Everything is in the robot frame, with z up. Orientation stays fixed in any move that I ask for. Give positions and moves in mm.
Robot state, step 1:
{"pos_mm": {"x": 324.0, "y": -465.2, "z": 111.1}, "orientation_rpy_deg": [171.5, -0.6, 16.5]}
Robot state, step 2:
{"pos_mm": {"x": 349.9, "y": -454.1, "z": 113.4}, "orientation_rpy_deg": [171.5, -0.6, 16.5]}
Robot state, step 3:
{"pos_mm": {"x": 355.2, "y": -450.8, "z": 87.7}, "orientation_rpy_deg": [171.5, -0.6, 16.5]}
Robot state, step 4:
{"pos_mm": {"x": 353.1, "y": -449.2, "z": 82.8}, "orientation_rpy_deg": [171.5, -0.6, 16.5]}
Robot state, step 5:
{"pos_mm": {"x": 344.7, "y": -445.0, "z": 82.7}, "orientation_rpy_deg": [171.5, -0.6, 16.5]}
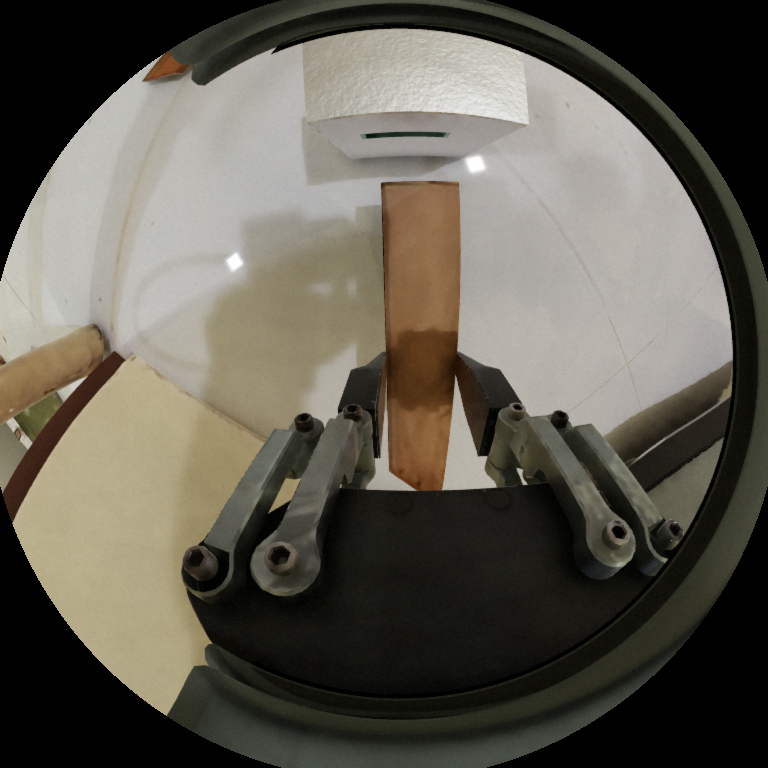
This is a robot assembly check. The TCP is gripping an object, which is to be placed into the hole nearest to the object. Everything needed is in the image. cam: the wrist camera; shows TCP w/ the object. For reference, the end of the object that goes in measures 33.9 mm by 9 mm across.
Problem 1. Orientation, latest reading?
[171.5, -0.6, 16.5]
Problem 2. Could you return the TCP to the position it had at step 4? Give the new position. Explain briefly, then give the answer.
Now at {"x": 344.7, "y": -445.0, "z": 82.7}
Move by {"x": 8.4, "y": -4.2, "z": 0.1}
x: 344.7 + 8.4 = 353.1
y: -445.0 - 4.2 = -449.2
z: 82.7 + 0.1 = 82.8
So: {"x": 353.1, "y": -449.2, "z": 82.8}
